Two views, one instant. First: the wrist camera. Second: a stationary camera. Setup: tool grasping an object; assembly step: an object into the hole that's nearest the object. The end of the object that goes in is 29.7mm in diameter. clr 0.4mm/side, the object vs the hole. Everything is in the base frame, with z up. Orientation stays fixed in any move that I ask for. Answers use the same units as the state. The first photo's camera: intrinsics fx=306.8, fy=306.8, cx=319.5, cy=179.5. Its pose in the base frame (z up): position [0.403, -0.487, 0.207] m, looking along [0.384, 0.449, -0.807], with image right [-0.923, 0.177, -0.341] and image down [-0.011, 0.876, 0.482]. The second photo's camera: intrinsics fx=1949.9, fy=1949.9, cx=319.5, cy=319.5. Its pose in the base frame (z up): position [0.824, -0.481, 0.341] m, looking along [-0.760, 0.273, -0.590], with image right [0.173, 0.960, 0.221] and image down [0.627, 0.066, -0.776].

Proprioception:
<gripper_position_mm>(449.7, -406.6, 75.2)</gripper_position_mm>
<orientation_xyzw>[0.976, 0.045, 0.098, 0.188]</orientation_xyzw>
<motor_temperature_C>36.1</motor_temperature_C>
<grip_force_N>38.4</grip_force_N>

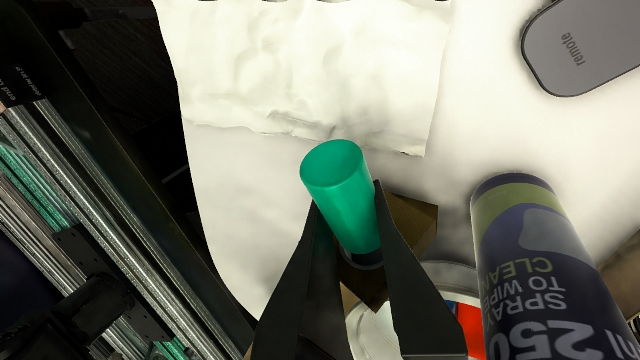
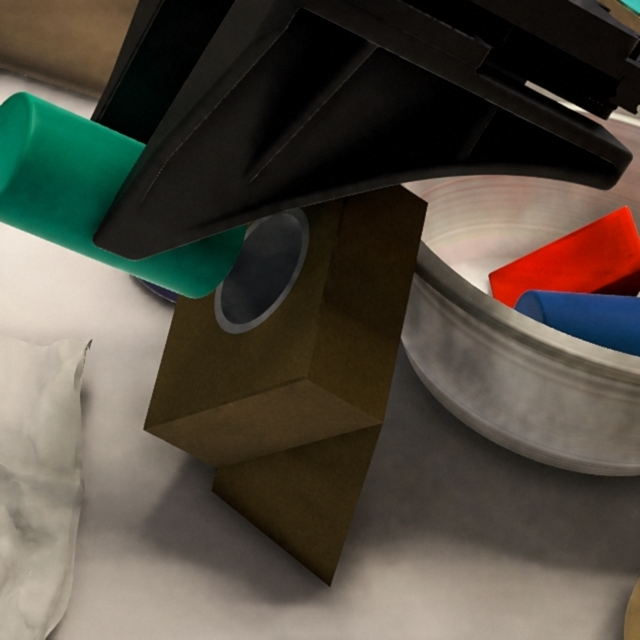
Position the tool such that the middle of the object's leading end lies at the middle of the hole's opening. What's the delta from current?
(0.3, 13.0, -6.7)
